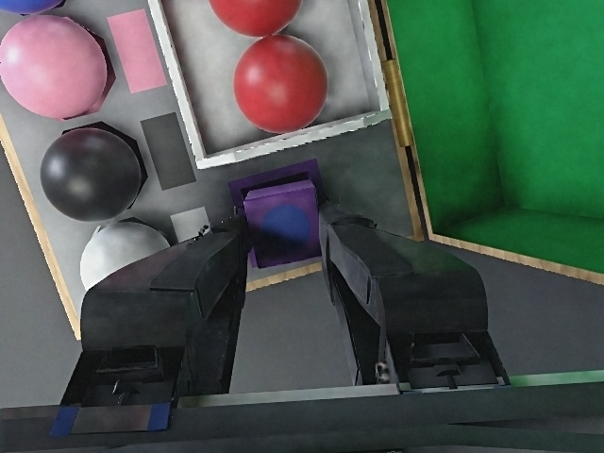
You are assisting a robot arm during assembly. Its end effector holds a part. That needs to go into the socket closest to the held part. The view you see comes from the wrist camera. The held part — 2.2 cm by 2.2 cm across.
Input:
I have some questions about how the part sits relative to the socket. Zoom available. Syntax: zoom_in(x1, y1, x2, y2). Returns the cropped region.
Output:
zoom_in(210, 130, 350, 270)
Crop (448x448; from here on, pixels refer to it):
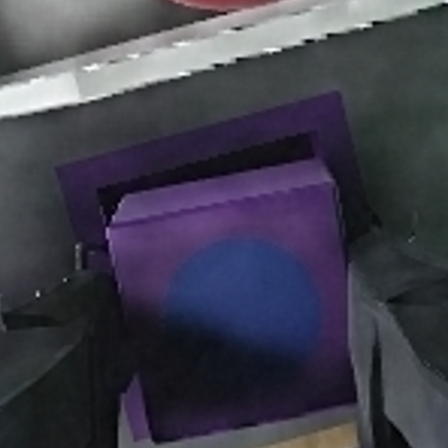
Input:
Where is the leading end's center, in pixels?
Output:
[241, 275]
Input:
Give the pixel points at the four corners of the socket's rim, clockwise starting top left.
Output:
[94, 188], [320, 131], [370, 346], [151, 404]
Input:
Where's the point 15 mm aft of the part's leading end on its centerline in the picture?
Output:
[242, 302]
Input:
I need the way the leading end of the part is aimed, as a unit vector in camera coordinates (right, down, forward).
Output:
[-0.04, -0.19, 0.98]
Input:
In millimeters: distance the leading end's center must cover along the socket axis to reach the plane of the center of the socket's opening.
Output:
Can't tell exactly when looking along the axis: roughly 1 to 21 mm. A look from the side would help.
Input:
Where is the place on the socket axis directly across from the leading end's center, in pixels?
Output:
[239, 276]
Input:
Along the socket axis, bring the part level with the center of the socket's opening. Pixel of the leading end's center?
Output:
[236, 267]
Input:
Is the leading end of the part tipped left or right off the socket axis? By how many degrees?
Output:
6 degrees right
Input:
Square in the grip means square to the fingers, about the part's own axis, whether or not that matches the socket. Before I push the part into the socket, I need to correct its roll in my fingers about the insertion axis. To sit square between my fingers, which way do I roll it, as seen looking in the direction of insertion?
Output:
Clockwise
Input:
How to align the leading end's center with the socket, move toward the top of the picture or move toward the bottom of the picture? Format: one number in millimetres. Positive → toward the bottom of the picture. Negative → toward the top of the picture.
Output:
0
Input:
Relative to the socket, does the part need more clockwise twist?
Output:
No.
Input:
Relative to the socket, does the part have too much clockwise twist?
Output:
Yes.
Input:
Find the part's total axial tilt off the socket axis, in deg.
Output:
6
